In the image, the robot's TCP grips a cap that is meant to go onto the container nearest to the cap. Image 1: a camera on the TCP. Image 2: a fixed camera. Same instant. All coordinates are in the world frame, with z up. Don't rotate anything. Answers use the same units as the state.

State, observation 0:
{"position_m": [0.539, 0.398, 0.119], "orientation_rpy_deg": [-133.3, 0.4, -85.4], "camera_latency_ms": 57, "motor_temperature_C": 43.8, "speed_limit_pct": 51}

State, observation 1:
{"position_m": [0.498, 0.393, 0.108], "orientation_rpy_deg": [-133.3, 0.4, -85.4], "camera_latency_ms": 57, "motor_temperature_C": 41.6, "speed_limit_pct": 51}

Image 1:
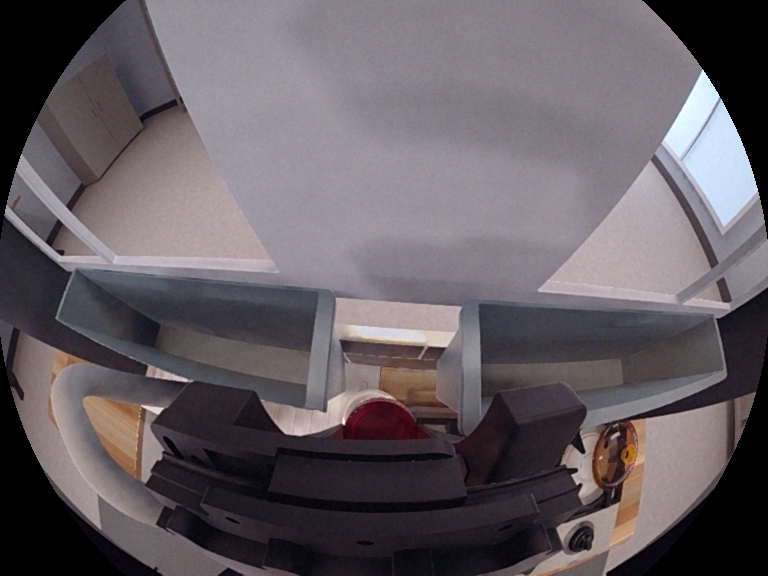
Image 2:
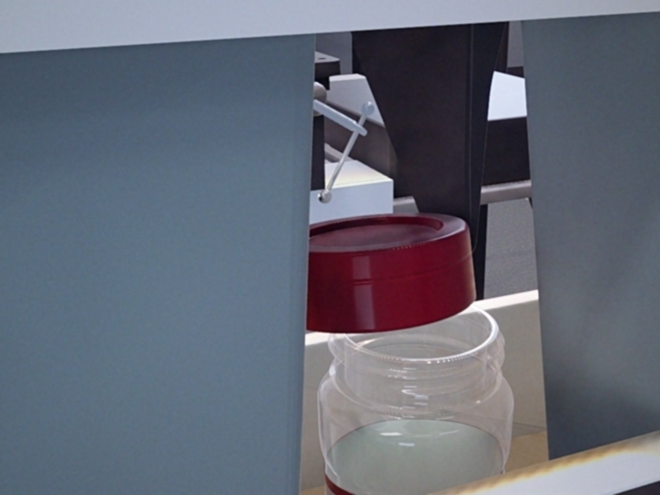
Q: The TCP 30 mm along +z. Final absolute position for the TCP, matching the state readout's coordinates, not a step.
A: [0.498, 0.393, 0.138]
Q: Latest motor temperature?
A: 41.6 C
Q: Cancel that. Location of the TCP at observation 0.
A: [0.539, 0.398, 0.119]
